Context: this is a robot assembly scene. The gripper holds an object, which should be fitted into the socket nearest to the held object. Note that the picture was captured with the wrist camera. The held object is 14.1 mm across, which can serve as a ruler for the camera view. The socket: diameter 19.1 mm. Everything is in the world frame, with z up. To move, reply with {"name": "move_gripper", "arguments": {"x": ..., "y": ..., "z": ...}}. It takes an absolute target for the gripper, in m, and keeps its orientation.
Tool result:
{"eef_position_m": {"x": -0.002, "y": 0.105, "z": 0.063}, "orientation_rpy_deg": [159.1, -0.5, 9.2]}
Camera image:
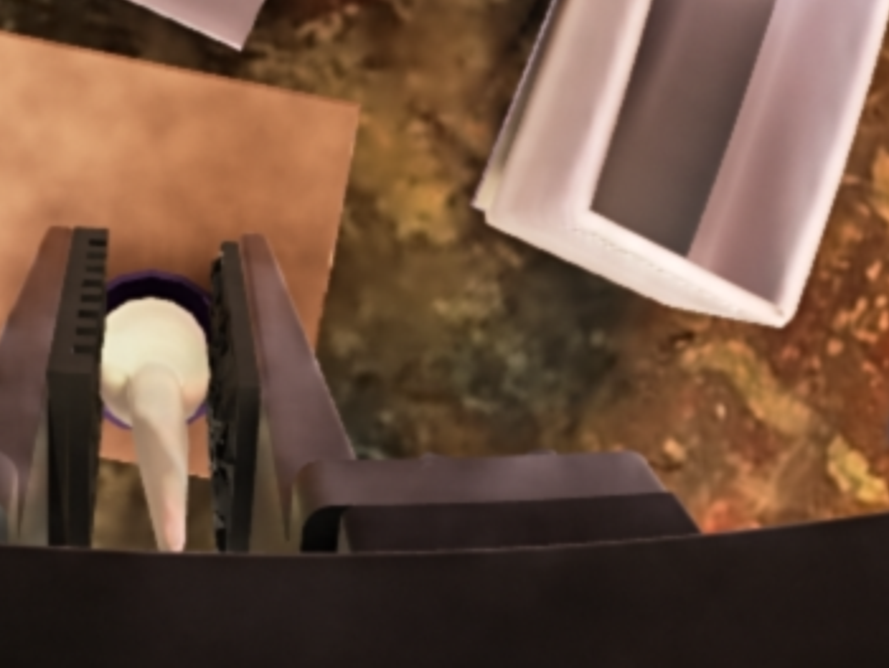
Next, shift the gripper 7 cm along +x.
{"name": "move_gripper", "arguments": {"x": 0.068, "y": 0.105, "z": 0.063}}

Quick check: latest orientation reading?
[159.1, -0.5, 9.2]
